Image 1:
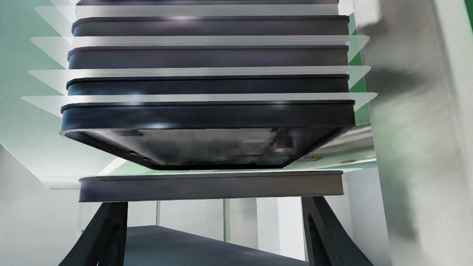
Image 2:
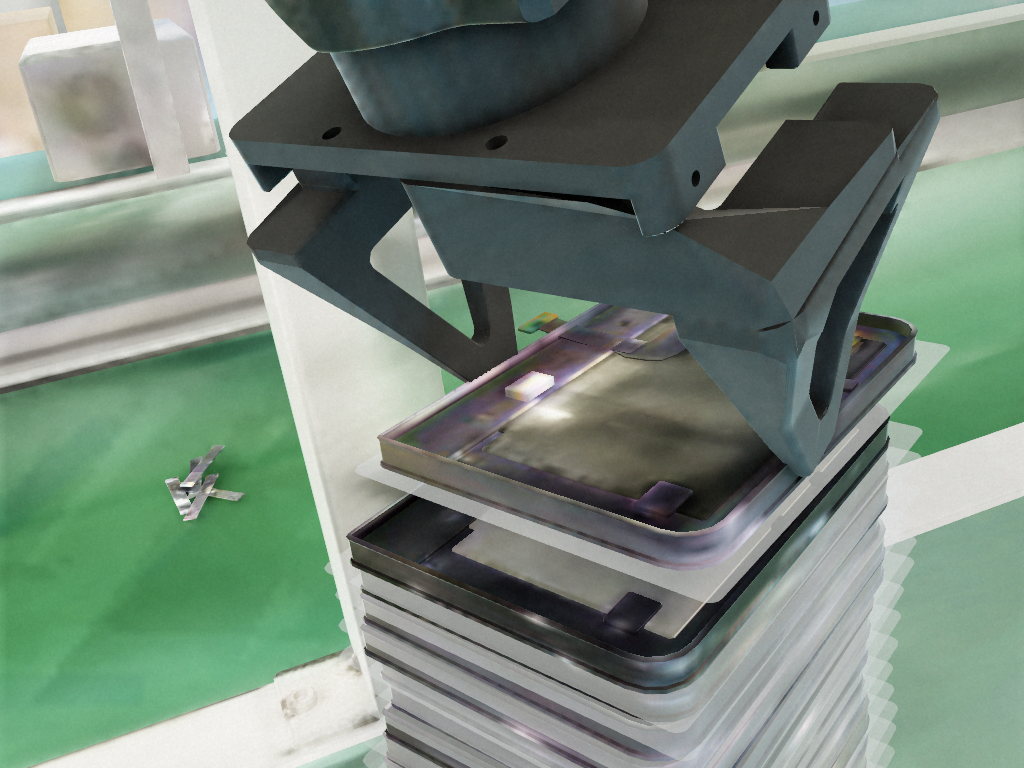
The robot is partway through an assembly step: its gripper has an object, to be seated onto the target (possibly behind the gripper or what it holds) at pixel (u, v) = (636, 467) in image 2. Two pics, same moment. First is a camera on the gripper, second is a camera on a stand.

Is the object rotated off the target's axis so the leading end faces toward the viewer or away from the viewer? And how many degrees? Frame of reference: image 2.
Toward, 0.6 deg
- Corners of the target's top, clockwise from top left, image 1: (40, 131), (361, 124), (283, 168), (154, 171)
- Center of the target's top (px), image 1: (214, 158)
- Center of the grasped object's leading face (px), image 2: (666, 405)
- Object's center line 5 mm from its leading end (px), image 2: (665, 388)
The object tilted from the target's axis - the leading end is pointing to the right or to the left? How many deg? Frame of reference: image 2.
Left, 0.3 deg
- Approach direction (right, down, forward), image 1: [-0.03, -0.97, 0.23]
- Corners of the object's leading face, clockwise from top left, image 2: (349, 471), (639, 293), (953, 346), (714, 607)
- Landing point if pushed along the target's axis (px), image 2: (668, 441)
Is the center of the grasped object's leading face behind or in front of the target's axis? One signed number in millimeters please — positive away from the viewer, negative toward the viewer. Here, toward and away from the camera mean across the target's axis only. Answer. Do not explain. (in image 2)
12.1
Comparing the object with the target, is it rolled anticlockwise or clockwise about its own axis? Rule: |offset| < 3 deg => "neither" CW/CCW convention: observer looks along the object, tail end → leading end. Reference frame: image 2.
neither
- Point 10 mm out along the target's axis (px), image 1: (215, 178)
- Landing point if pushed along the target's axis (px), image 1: (215, 161)
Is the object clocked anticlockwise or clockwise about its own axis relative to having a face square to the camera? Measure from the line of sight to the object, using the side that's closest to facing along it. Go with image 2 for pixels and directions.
Clockwise
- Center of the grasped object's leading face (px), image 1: (215, 181)
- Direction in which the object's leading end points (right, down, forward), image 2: [0.11, 0.90, 0.43]
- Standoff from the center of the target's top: 10.7 mm
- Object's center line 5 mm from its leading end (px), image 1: (215, 191)
